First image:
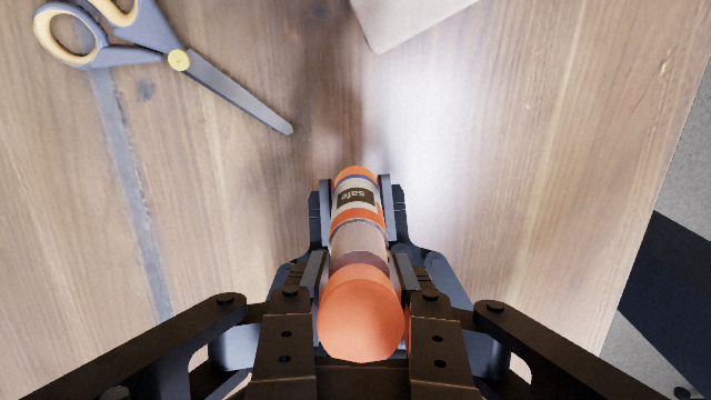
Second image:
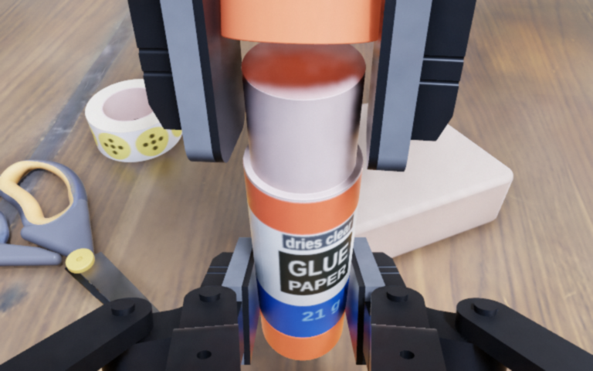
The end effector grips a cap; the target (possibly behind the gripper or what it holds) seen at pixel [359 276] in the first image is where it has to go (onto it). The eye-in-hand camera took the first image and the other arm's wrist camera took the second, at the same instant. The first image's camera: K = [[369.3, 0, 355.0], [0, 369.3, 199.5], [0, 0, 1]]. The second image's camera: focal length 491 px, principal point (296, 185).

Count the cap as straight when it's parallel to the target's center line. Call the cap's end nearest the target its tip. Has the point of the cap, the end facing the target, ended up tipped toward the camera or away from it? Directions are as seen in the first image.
Away from it

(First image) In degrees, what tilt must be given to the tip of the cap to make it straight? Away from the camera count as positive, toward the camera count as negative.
-24°

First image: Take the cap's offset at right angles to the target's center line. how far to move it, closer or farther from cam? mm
closer, 4.4 mm

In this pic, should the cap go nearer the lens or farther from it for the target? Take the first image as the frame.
Nearer
